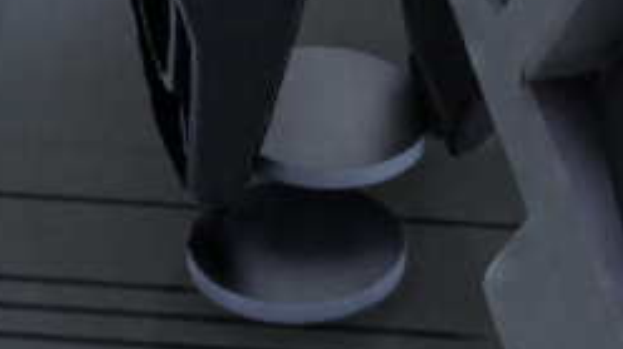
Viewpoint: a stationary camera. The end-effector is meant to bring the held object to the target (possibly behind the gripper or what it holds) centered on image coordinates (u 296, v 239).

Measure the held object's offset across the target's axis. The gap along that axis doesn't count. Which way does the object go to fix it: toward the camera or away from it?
Toward the camera, 11.7 mm.

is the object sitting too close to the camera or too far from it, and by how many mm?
too far from the camera, 11.7 mm

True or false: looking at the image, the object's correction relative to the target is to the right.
False

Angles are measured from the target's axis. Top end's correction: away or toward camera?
away

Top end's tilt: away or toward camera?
toward

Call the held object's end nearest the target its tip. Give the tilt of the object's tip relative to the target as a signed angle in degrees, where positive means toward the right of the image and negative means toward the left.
-4.1°

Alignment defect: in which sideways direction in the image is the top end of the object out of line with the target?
Right
